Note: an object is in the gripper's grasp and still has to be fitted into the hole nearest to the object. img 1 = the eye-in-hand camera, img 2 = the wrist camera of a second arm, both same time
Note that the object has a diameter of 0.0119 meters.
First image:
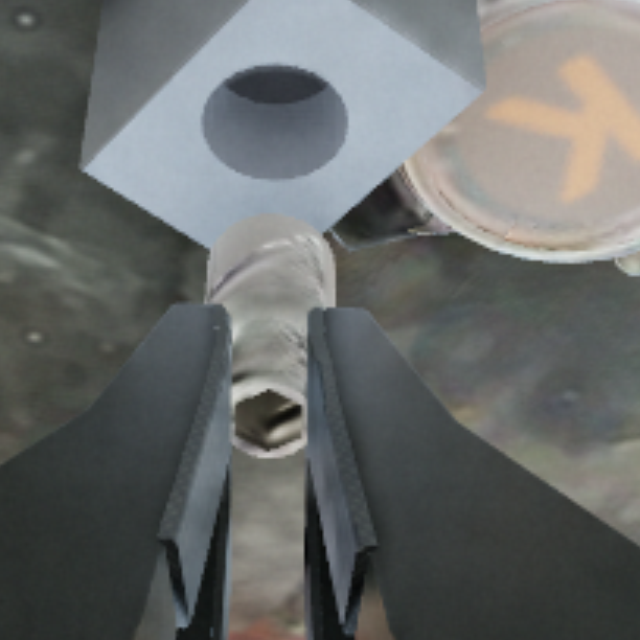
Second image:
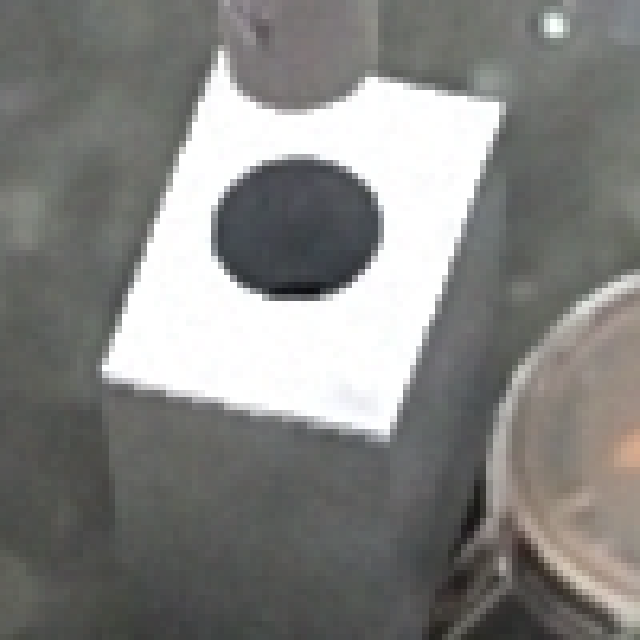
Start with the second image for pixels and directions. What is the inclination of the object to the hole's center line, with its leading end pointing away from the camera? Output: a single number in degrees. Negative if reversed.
-9

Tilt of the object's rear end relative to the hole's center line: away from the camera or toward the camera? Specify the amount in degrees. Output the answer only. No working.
9° away

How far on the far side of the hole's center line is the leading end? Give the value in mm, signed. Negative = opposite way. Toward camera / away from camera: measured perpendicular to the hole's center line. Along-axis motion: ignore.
-2.8

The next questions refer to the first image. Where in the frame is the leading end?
(271, 264)

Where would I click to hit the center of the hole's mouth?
(274, 123)

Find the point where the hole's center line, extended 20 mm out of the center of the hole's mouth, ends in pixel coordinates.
(271, 254)

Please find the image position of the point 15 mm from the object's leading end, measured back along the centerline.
(269, 354)

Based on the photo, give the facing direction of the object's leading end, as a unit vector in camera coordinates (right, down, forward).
[0.10, -0.51, 0.85]

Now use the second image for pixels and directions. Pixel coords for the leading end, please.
(303, 65)

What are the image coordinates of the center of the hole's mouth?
(296, 228)

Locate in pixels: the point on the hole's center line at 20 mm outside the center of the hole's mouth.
(288, 16)

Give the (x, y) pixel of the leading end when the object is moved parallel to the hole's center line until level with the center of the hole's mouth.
(310, 256)

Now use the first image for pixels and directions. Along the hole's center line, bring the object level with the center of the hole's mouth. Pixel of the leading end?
(273, 147)
